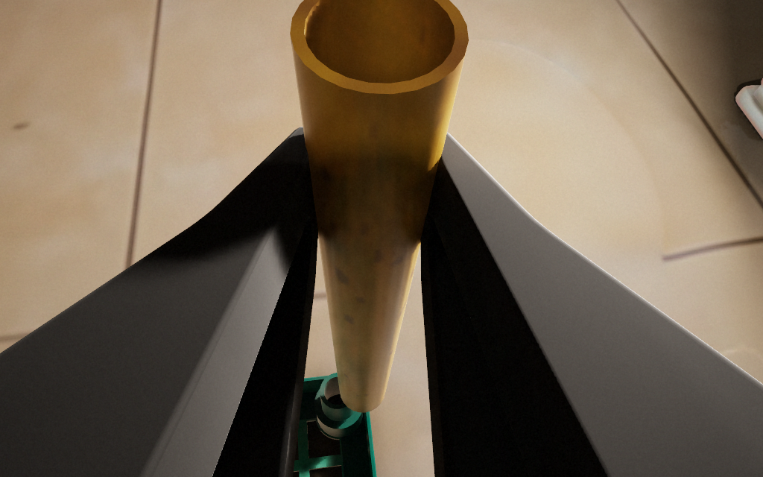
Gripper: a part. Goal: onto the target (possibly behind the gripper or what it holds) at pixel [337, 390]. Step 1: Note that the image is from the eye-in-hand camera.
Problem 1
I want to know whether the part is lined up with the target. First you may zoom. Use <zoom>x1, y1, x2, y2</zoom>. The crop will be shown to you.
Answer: <zoom>270, 290, 420, 440</zoom>
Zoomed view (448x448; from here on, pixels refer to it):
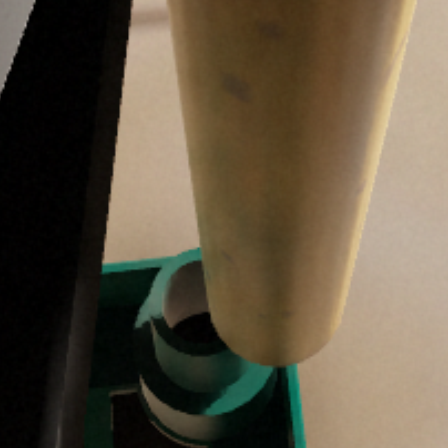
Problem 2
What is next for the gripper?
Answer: Tilt the part's upper end 3° toward the top of the picture, pivoting on its leading end. Shift the part 10.7 mm to the left. Then push it straight on.
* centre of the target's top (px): [202, 300]
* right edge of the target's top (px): [256, 301]
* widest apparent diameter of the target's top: 111 px
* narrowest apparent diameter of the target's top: 105 px
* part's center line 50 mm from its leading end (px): [281, 196]
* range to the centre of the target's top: 22.4 cm
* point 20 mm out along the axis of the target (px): [199, 260]
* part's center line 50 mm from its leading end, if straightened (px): [284, 175]
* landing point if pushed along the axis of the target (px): [276, 303]
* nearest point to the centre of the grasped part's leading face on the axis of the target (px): [201, 292]
